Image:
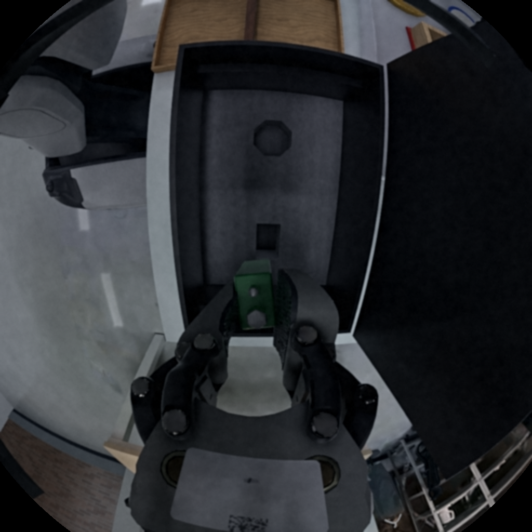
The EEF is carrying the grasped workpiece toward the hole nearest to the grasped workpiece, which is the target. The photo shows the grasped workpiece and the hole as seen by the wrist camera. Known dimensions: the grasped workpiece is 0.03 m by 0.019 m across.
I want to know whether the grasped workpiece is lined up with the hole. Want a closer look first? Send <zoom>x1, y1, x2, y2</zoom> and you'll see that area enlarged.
<zoom>140, 170, 360, 390</zoom>
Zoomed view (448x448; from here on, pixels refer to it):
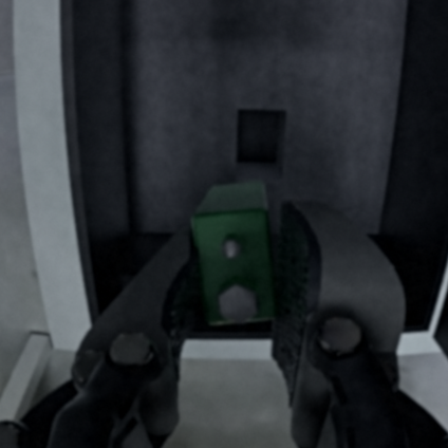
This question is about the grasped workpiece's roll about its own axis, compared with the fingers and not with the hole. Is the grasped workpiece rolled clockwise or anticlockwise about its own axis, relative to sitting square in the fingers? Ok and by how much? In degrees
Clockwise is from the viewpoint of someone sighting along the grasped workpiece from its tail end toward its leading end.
7° anticlockwise
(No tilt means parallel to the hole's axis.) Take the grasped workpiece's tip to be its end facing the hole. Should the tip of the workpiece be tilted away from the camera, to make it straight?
No
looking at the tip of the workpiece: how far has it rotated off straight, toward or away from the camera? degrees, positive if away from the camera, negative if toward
+14°
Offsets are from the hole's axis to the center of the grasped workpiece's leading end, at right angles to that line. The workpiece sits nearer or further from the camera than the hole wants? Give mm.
Further, 14 mm.
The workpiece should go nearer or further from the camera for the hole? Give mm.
Nearer, 14 mm.
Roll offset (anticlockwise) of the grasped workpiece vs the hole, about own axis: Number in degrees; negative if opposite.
8
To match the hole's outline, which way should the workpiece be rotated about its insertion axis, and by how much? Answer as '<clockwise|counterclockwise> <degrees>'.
clockwise 8
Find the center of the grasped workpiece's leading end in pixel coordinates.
(241, 224)
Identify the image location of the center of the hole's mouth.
(260, 145)
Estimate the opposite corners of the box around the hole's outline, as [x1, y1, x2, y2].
[235, 108, 287, 180]
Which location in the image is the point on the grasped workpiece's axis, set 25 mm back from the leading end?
(238, 243)
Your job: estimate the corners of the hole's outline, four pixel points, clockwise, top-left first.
(237, 108), (287, 109), (282, 180), (235, 179)
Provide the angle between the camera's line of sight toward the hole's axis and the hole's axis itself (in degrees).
17
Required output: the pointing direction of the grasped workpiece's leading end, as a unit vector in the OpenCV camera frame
[-0.01, -0.16, 0.99]
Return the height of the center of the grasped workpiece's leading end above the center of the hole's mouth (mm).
45
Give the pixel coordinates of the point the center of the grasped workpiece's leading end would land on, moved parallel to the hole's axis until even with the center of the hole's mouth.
(237, 179)
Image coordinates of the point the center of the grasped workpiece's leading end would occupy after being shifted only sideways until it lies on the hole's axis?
(270, 182)
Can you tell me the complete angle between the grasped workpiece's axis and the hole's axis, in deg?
14
